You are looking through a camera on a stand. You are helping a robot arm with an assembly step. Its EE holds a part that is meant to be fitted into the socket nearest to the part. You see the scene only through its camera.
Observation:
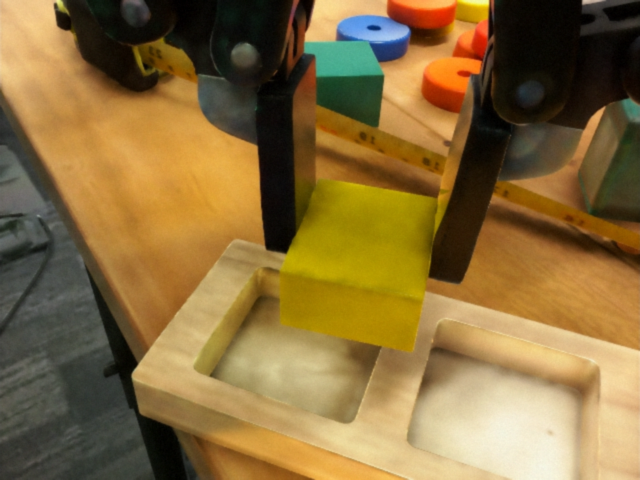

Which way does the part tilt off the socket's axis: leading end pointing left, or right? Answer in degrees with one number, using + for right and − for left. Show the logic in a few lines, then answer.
Leading end at [359, 285]
10 mm back along its center line: [363, 252]
If it were straight, that would be at [363, 252]
The difference has a component of 0.5 px left
At about 4.68 px/mm, that's 0.5 / 4.68 = 0.1 mm
Its top leans asin(0.1 / 10) = 1° that way, so its leading end points right
=> 1

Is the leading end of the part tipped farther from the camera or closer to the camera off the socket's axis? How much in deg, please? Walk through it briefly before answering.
Leading end at [359, 285]
10 mm back along its center line: [363, 252]
If it were straight, that would be at [363, 252]
The difference has a component of 0.2 px closer to the camera
At about 3.14 px/mm, that's 0.2 / 3.14 = 0.1 mm
Its top leans asin(0.1 / 10) = 1° that way, so its leading end points farther from the camera
=> Farther, 1°

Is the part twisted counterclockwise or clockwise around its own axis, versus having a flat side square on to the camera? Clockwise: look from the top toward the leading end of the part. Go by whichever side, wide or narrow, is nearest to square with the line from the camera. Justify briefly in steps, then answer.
Across its leading end, its midline runs from [299, 273] to [421, 297]
Square to the camera, that would run from [297, 278] to [422, 292]
So it's rolled about 6° clockwise
=> Clockwise

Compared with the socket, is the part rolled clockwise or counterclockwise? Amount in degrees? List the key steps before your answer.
Across its leading end, its midline runs from [299, 273] to [421, 297]
Matched to the socket, that would run from [301, 268] to [420, 302]
So it's rolled about 7° counterclockwise
=> Counterclockwise, 7°

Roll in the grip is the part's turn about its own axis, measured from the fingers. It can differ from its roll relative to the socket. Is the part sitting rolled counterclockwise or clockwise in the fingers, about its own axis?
Clockwise

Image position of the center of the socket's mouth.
[300, 335]

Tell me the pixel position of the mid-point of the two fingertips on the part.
[365, 247]

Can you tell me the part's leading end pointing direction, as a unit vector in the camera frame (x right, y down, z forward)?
[-0.03, 0.75, 0.66]

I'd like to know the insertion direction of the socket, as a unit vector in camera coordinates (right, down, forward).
[-0.04, 0.75, 0.66]

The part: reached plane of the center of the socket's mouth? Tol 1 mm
No

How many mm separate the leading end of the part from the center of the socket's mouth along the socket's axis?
18.3 mm

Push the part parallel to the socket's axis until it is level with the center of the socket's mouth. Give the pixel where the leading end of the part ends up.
[353, 337]
